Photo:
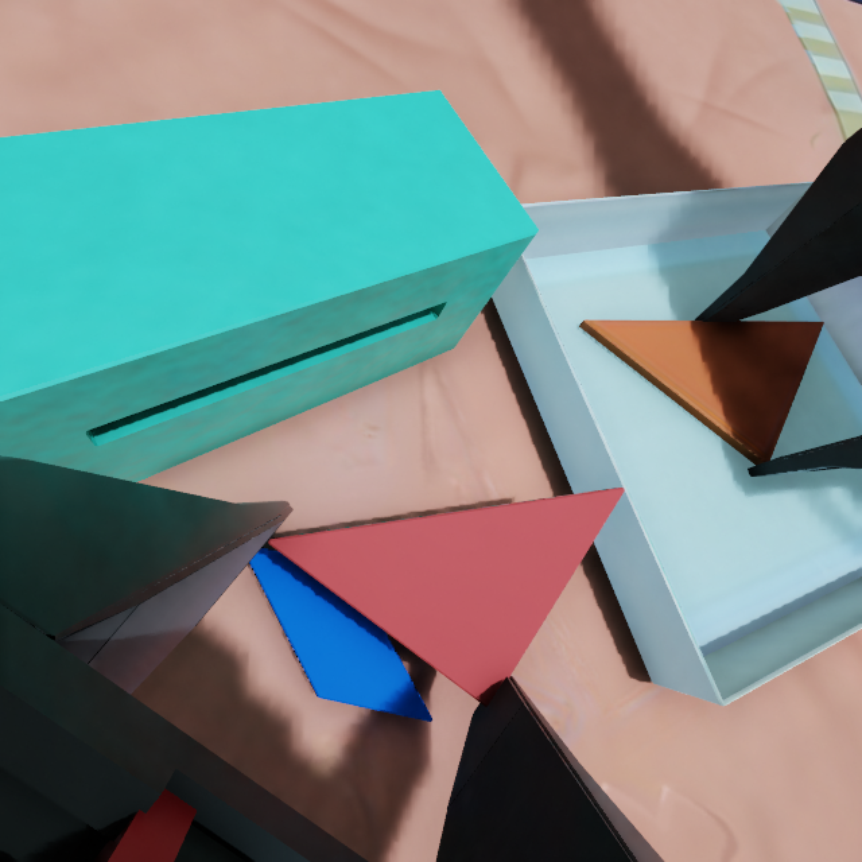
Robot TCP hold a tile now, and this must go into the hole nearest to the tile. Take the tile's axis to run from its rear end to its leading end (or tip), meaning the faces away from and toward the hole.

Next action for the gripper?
Swing the tile's rear end 23.3° right and 4.4° closer to the camera, pivoting on its leading end. Turn it 10.8° clockwise, as seen from its rear end. Shift the tile 15.4 mm left and 2.6 mm closer to the camera. Then slide it straight in.
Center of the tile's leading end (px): (459, 511)
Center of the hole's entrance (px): (296, 363)
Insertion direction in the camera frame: [-0.52, -0.84, 0.16]
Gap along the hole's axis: 49.7 mm
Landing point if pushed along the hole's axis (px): (354, 336)
